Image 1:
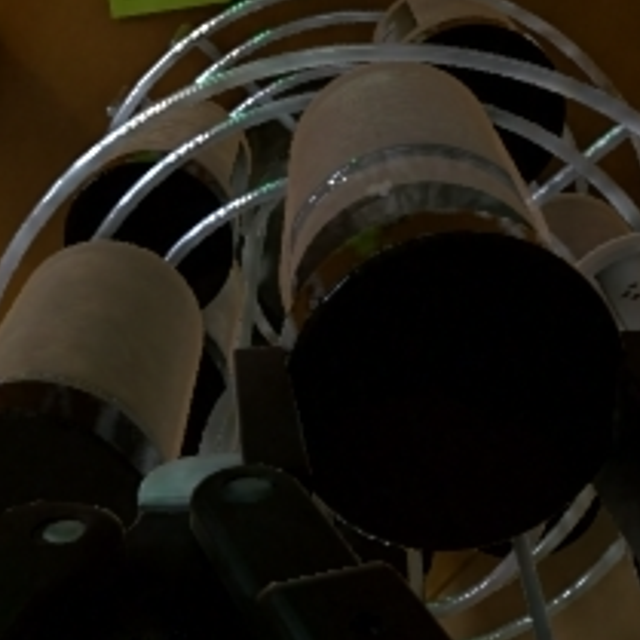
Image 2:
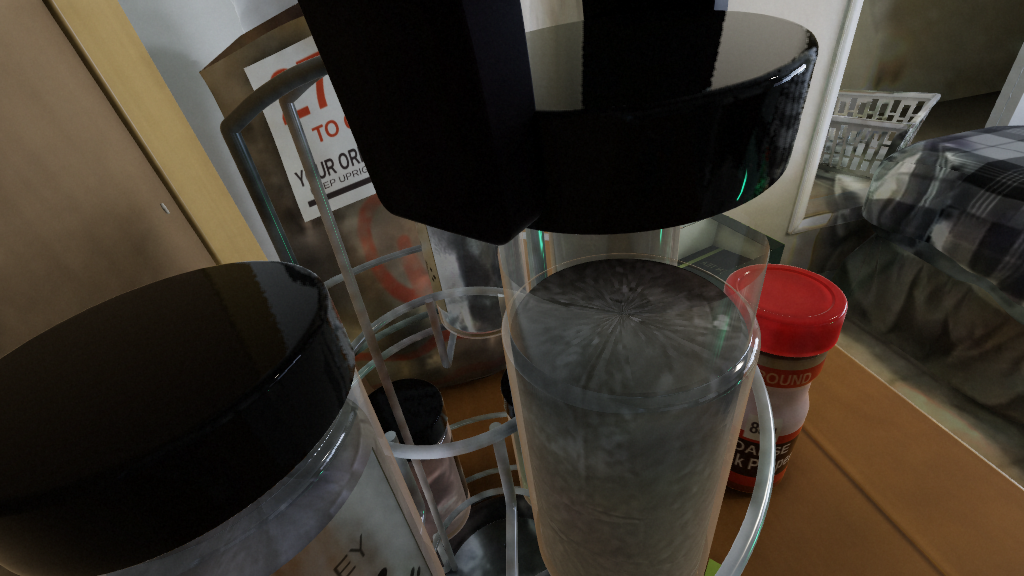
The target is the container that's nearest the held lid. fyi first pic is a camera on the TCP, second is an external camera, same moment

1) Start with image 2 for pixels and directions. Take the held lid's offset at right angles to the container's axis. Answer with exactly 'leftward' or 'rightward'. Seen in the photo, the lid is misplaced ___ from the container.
leftward
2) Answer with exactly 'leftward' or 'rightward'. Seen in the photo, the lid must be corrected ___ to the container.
rightward
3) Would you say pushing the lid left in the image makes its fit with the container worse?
Yes
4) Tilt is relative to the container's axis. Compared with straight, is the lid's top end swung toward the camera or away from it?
The top end is swung toward the camera.
